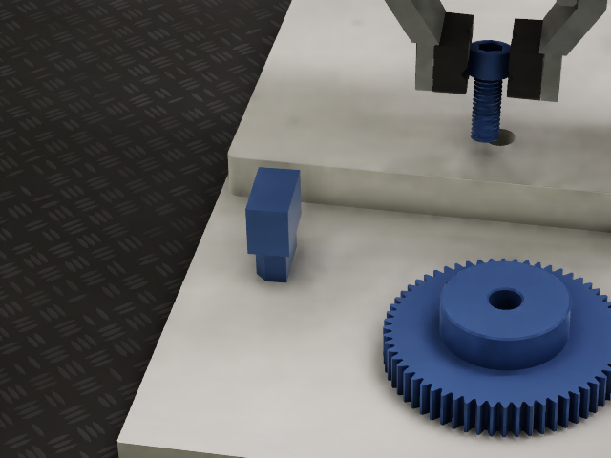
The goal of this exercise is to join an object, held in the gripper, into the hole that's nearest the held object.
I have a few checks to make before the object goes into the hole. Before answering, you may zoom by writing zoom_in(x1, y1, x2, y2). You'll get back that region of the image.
zoom_in(380, 30, 580, 230)
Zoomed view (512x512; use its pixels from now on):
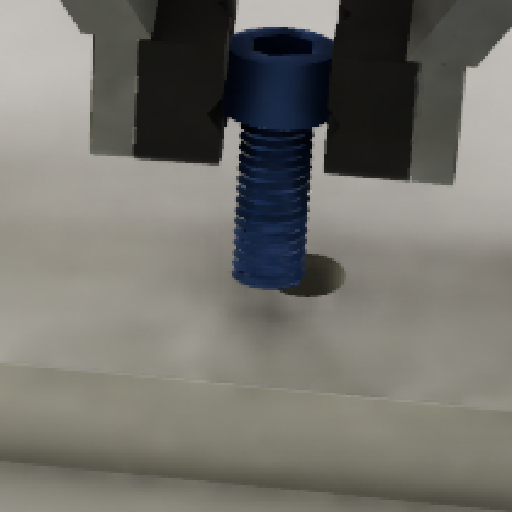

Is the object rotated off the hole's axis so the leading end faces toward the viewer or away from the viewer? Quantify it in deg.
toward, 11°

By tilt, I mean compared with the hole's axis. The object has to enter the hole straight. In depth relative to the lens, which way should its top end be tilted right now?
Toward the lens

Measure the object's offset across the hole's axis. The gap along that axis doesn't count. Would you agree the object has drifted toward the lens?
Yes

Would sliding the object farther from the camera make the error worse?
No

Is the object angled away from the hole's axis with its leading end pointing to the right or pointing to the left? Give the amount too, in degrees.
left, 2°

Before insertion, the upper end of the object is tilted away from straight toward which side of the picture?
Right
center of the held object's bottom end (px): (267,277)
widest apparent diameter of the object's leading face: 74 px
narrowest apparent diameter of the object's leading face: 28 px
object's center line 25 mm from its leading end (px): (281,67)
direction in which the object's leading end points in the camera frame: [-0.03, 0.91, 0.42]
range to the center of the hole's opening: 63.9 cm
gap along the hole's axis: 3.9 mm
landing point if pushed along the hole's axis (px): (266,306)
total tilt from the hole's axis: 11°
